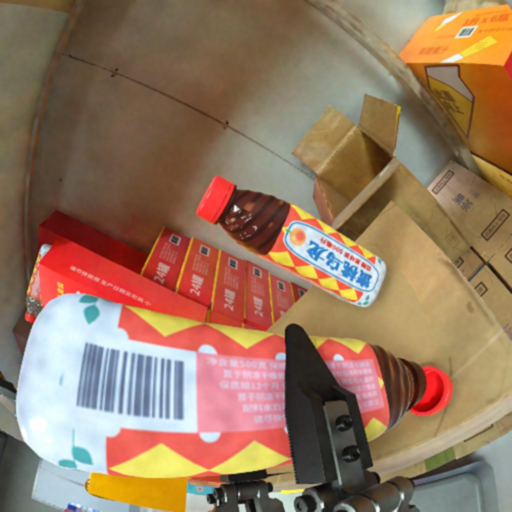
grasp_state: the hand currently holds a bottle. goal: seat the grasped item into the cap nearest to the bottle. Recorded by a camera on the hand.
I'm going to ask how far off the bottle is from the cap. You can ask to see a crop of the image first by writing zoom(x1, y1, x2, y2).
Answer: zoom(222, 222, 512, 512)
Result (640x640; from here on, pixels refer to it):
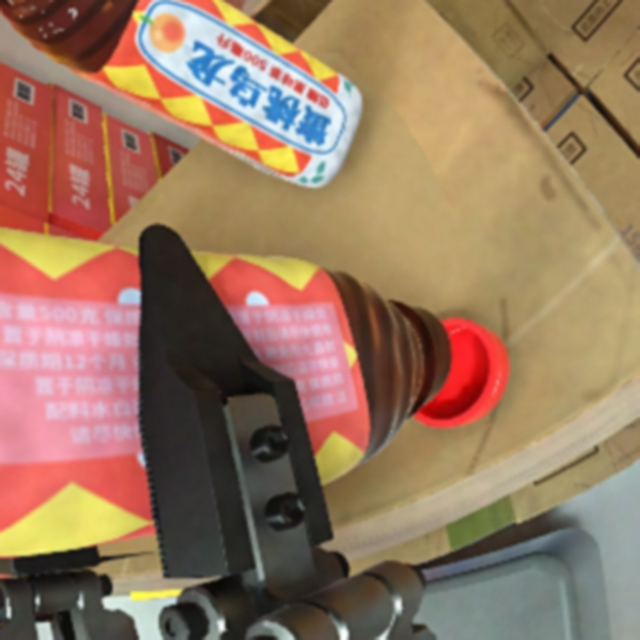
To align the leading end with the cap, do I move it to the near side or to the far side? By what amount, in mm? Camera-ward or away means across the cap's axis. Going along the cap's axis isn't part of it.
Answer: 0.7 mm to the near side
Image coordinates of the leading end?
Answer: (405, 357)
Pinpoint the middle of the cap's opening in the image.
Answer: (446, 372)
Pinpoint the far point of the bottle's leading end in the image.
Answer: (364, 350)
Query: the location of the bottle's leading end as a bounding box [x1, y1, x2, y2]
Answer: [364, 305, 451, 409]
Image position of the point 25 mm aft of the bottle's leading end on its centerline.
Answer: (361, 368)
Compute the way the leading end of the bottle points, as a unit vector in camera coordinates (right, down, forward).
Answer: [0.89, 0.22, 0.39]
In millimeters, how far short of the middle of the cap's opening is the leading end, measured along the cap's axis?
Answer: 31.8 mm
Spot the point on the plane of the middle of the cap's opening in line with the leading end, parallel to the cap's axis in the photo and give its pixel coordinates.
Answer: (446, 364)
